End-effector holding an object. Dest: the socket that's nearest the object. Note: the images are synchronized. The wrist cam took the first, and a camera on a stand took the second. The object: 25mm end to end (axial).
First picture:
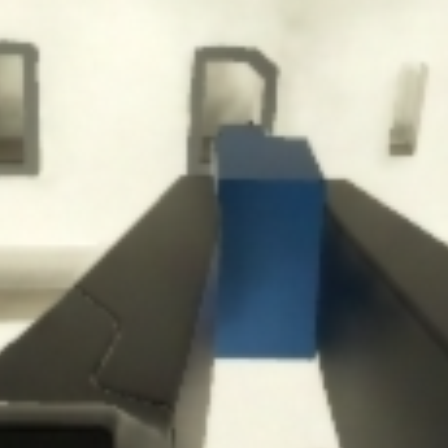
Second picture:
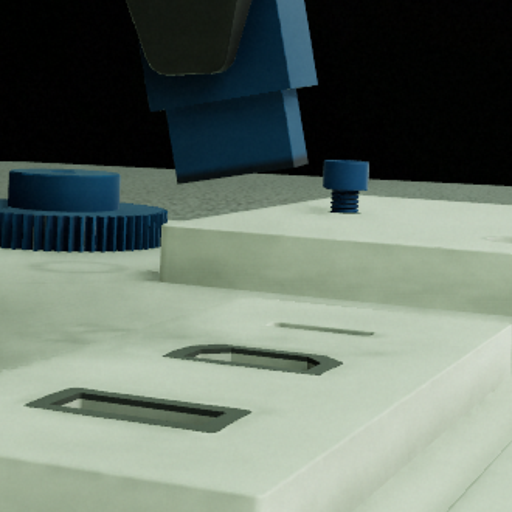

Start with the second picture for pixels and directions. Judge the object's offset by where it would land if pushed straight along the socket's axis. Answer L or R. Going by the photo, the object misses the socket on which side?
L
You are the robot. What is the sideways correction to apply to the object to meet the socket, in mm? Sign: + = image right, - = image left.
+2 mm
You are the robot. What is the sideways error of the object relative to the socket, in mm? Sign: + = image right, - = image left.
-2 mm
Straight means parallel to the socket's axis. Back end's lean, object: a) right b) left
b
